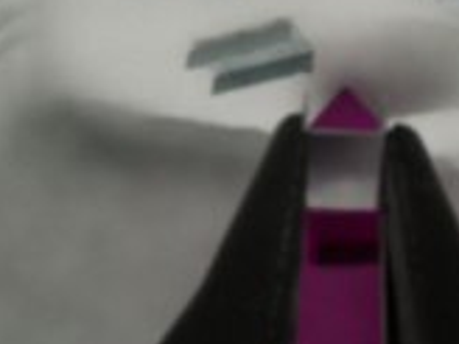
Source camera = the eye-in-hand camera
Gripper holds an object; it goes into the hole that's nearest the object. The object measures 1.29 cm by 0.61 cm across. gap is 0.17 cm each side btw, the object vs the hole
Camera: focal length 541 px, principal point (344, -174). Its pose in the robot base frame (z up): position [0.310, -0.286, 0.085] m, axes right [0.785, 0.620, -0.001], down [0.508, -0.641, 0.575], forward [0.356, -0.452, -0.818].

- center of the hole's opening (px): (344, 238)
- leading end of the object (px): (342, 189)
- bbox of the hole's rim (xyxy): [306, 212, 381, 265]
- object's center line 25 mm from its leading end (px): (344, 124)
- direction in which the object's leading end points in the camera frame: [-0.02, 0.81, 0.59]
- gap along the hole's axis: 3.2 cm
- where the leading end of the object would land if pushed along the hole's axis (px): (354, 253)

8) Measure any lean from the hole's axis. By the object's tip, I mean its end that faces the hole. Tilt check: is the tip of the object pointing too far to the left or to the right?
left

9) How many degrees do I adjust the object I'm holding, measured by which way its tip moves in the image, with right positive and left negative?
5°

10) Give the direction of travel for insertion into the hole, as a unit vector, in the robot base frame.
[0.68, -0.73, 0.00]

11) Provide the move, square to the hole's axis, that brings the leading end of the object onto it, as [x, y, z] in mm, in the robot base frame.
[-1.6, -1.5, -2.8]

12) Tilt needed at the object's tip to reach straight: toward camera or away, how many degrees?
Toward, 2°

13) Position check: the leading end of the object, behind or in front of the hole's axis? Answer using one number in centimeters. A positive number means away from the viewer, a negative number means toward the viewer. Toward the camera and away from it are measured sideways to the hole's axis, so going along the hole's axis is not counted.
-0.3

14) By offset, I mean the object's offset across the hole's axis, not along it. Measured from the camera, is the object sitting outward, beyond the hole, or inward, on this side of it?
Inward
